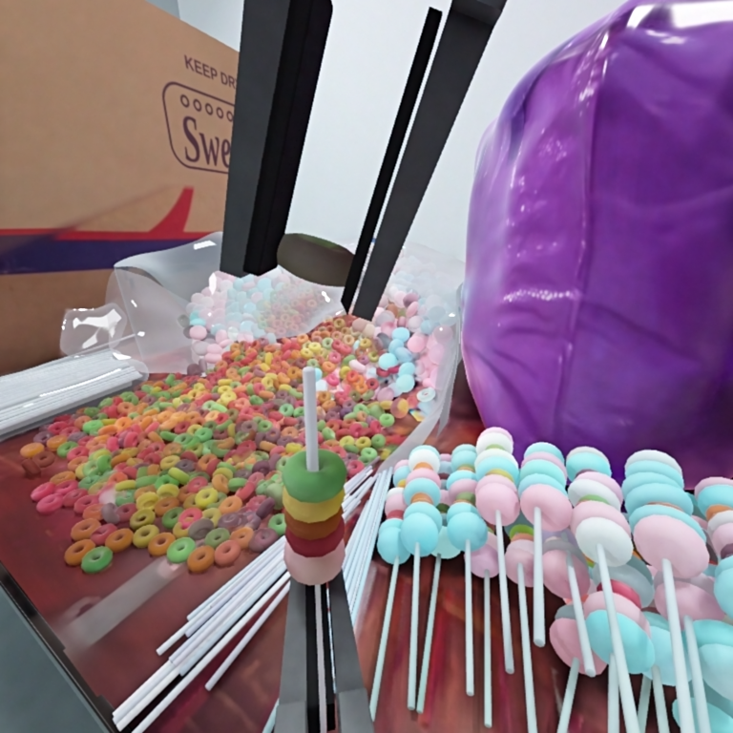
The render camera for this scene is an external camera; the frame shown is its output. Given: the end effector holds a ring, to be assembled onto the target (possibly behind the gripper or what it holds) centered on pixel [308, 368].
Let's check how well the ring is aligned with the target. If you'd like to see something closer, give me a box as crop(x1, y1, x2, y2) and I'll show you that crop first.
crop(190, 230, 390, 430)
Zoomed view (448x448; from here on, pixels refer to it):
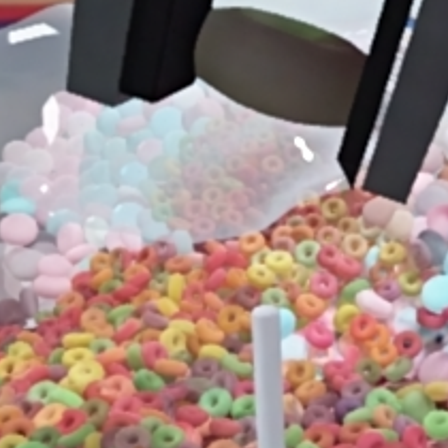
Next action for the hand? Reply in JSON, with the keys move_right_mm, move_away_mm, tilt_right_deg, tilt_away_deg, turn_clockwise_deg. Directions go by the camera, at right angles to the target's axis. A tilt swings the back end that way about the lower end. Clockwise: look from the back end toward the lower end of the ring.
{"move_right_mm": -2.2, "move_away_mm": 0.2, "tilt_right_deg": -17, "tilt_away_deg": 5, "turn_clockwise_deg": 0}
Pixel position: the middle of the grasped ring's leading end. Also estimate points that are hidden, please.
[277, 104]
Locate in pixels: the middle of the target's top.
[265, 310]
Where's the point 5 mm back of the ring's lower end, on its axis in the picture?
[289, 55]
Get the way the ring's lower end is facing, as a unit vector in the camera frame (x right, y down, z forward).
[-0.31, 0.86, 0.40]
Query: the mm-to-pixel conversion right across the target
9.2
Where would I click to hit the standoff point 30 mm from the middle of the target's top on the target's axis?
[250, 22]
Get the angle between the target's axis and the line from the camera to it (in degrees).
67 degrees
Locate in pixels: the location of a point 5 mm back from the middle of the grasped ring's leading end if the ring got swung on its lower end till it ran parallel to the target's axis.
[274, 52]
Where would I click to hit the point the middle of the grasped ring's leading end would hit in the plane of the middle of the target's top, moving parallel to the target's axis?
[285, 309]
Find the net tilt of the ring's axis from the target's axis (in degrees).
17 degrees
